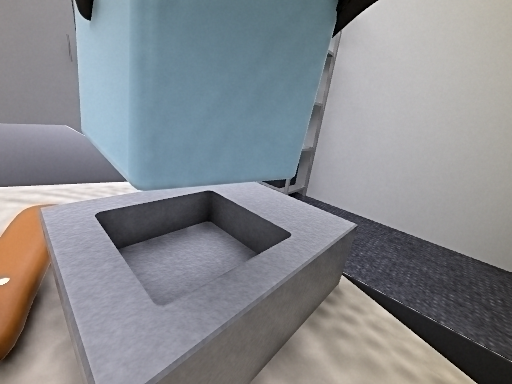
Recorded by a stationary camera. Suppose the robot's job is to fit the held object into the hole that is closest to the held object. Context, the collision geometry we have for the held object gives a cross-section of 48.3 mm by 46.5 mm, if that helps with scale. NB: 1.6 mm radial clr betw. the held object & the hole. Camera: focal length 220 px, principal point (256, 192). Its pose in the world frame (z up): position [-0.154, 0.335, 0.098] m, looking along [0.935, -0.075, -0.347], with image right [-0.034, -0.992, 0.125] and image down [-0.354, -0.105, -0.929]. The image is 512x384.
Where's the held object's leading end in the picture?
(190, 158)
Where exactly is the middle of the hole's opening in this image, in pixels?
(195, 224)
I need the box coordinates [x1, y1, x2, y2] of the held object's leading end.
[81, 135, 296, 195]
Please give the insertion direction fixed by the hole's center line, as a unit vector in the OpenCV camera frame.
[-0.12, 0.93, 0.35]
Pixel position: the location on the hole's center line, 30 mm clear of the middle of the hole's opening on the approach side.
(198, 139)
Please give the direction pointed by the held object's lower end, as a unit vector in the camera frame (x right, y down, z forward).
[-0.20, 0.93, 0.32]
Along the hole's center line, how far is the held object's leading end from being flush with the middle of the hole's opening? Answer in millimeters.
24 mm
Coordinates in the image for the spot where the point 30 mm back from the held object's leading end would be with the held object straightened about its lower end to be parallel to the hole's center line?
(193, 44)
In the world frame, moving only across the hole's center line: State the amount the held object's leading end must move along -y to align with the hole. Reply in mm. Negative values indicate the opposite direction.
2
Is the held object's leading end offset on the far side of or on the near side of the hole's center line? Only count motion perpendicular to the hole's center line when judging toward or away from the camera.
near side
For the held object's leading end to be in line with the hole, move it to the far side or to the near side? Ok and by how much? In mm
far side, 2 mm
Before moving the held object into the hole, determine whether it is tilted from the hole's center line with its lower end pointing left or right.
left
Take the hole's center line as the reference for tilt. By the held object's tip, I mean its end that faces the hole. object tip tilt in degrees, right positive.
-4
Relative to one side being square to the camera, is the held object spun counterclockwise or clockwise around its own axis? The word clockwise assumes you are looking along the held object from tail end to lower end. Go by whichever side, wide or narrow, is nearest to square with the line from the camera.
counterclockwise
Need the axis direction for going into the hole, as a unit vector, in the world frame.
[0.00, 0.00, -1.00]
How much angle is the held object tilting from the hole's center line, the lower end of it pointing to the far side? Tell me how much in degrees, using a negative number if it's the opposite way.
0
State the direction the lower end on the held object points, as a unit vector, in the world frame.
[-0.02, 0.07, -1.00]
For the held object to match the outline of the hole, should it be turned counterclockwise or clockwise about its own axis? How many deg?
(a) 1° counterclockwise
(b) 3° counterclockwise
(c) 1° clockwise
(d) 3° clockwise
b
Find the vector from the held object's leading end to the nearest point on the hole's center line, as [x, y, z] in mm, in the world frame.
[2.8, -1.7, 0.0]
